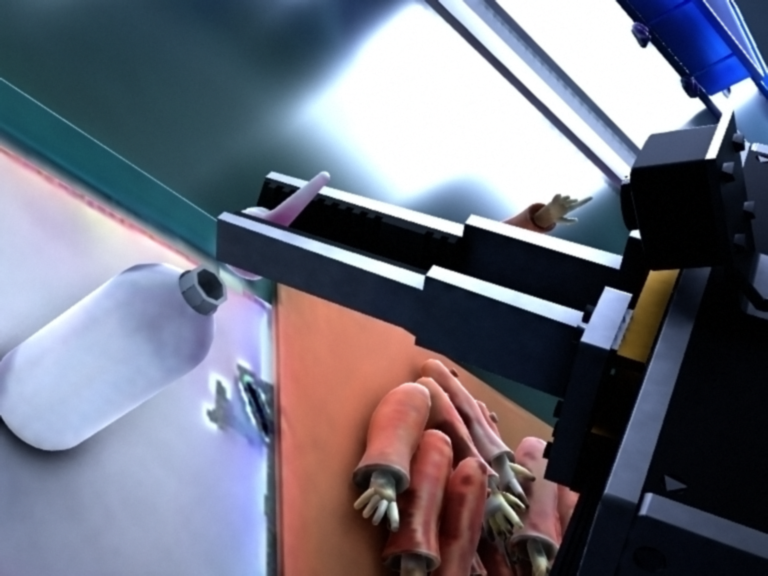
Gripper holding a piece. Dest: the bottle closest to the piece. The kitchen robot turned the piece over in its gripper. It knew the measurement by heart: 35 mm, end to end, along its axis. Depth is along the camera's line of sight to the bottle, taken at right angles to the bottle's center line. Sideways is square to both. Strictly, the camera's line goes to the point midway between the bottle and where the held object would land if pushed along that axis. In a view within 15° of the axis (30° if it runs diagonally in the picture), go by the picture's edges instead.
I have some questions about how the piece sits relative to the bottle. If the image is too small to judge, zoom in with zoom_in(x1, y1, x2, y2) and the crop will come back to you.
zoom_in(140, 90, 390, 340)
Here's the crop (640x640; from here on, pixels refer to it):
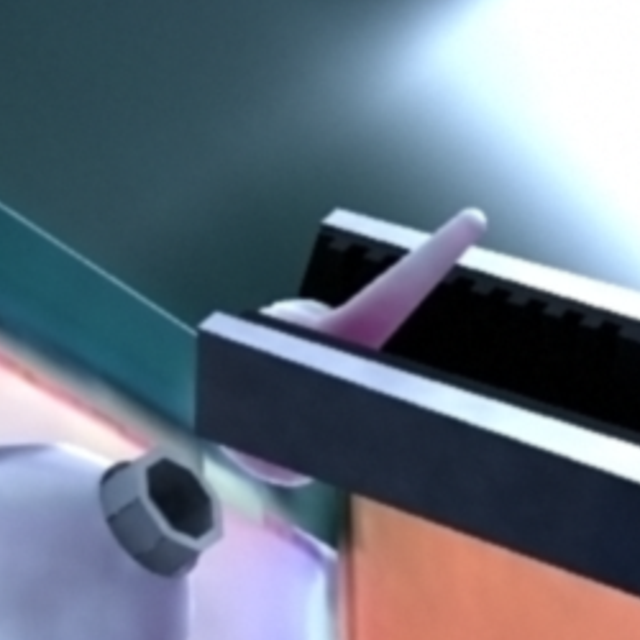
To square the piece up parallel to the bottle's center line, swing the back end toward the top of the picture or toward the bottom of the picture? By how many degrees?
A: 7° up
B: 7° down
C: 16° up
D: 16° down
B
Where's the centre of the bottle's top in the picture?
(180, 498)
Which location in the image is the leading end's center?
(259, 422)
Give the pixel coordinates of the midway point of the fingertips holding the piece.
(277, 321)
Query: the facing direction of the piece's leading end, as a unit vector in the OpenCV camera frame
[-0.67, 0.55, 0.50]
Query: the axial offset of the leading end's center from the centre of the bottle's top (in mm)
13.2
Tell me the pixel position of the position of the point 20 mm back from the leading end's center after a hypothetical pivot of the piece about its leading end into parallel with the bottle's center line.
(396, 325)
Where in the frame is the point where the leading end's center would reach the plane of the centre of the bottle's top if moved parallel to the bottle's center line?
(173, 483)
